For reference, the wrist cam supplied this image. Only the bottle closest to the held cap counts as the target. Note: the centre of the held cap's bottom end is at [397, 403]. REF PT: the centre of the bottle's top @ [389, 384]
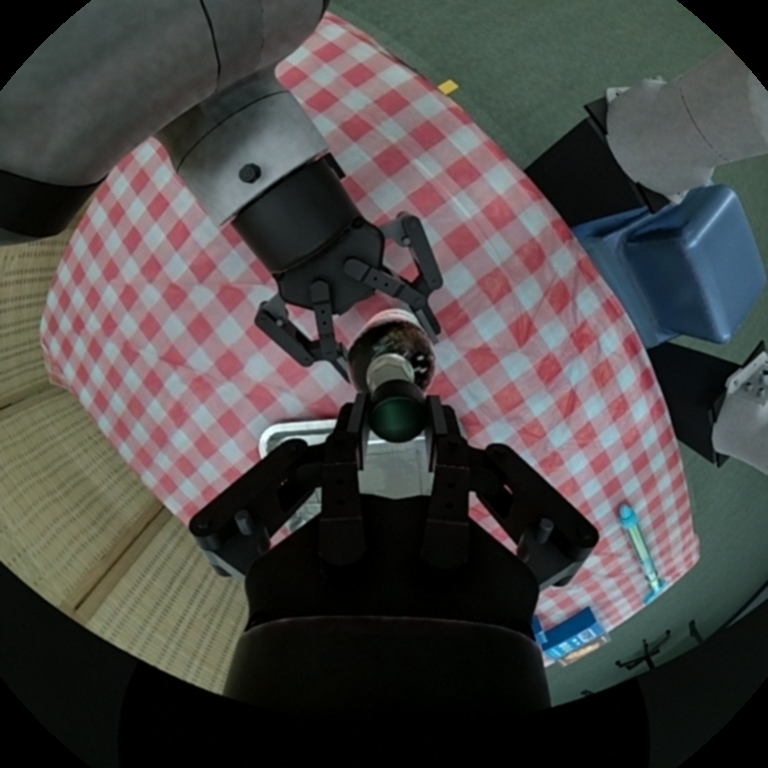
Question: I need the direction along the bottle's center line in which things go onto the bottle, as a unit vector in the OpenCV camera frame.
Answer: [0.04, -0.28, 0.96]
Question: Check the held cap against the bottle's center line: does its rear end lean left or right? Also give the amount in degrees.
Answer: 0°
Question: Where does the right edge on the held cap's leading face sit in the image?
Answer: [425, 404]
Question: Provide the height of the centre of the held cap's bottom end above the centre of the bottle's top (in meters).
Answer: 0.0105 m
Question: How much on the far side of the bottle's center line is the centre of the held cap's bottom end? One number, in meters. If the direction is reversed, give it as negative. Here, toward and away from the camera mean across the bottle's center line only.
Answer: 0.0075
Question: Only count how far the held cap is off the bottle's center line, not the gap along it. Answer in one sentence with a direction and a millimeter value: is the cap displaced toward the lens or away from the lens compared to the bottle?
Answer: It is displaced 7.5 mm away from the lens.
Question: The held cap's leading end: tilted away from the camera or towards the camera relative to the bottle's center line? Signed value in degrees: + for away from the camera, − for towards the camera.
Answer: -11
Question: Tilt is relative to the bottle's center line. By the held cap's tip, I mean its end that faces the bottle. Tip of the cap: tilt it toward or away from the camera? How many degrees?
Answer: Away, 11°
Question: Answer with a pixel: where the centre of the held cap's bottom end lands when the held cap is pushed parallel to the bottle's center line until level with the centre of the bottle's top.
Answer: [397, 397]
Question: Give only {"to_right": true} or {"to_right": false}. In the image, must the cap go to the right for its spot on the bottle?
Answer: {"to_right": false}
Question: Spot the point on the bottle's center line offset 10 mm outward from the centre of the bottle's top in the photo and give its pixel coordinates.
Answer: [389, 389]
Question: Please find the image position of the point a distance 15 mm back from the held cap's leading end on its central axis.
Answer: [397, 418]
